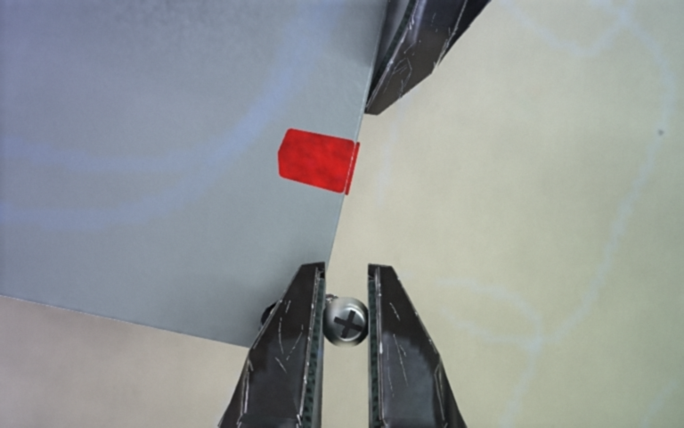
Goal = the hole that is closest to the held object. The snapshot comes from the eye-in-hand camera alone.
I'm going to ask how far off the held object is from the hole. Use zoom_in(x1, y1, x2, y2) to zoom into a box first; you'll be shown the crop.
zoom_in(200, 180, 410, 390)
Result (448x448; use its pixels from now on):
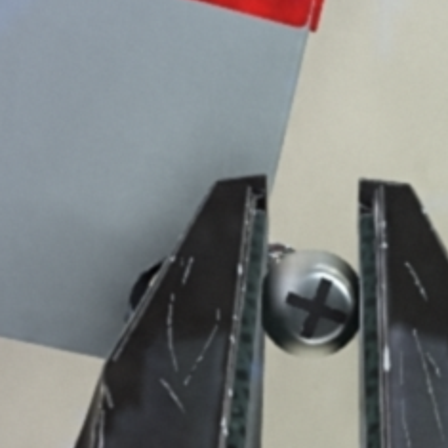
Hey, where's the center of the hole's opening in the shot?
(178, 309)
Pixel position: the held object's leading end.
(274, 267)
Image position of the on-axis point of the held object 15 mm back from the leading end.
(298, 290)
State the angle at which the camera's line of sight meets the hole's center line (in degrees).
8.7
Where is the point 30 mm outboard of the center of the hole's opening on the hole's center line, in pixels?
(202, 378)
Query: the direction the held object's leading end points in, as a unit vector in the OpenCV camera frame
[-0.13, 0.01, 0.99]
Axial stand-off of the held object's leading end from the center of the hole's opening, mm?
Can't tell exactly when looking along the axis: roughly 0 to 7 mm. A look from the side would settle it.
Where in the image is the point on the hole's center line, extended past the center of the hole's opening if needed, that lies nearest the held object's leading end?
(179, 312)
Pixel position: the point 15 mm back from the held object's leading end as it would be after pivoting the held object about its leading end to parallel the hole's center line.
(296, 291)
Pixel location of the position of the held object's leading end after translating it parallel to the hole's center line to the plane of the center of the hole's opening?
(272, 264)
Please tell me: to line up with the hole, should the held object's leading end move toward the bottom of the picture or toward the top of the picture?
down
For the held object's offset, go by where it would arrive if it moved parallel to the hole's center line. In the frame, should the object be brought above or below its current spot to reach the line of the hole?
Below
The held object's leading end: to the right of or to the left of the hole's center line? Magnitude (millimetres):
8 mm right
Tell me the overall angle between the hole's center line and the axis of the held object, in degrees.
0.5
